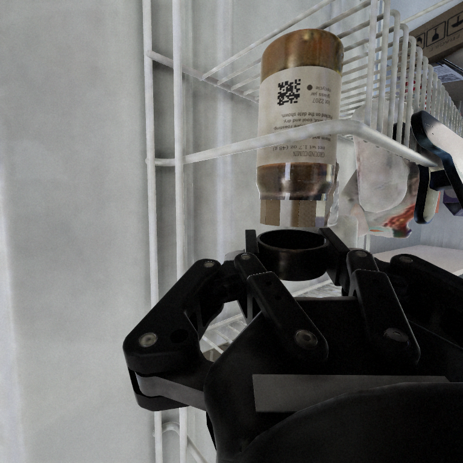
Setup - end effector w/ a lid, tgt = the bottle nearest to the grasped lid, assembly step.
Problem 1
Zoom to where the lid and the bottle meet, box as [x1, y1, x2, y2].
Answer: [230, 170, 350, 290]
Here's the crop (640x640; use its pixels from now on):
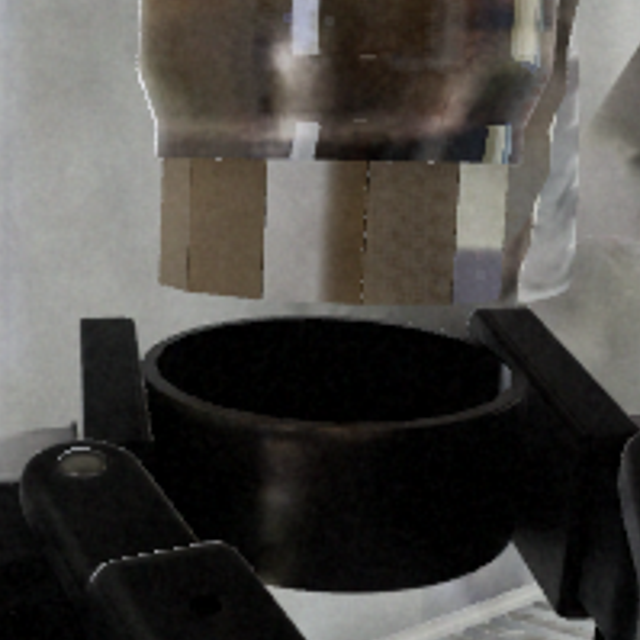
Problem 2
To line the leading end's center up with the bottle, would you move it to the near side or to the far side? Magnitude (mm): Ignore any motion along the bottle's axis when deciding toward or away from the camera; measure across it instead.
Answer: Hard to tell from this view: somewhere between 3.0 mm to the near side and 17.0 mm to the far side. I'd look again from closer, or from another side.
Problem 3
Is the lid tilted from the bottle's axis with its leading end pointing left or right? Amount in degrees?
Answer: left, 0.3°
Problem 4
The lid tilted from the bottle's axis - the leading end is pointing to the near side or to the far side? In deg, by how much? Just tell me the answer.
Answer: near side, 9.6°
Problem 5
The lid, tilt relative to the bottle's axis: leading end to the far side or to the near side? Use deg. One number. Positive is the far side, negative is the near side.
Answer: -9.6
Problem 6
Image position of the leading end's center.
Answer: x=327, y=364
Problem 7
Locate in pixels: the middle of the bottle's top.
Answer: x=326, y=288
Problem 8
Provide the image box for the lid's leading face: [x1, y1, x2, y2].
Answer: [140, 314, 527, 430]
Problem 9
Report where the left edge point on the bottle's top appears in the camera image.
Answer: x=160, y=283
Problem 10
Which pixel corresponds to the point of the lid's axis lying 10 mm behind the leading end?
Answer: x=324, y=444
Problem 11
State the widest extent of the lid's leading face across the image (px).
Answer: 388 px
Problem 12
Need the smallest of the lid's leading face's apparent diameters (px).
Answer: 115 px
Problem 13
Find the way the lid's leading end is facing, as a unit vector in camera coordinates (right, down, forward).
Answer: [-0.03, -0.96, -0.27]
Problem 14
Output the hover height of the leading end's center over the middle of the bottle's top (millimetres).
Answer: 8.8 mm
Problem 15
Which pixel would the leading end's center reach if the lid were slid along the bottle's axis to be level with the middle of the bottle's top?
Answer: x=331, y=289
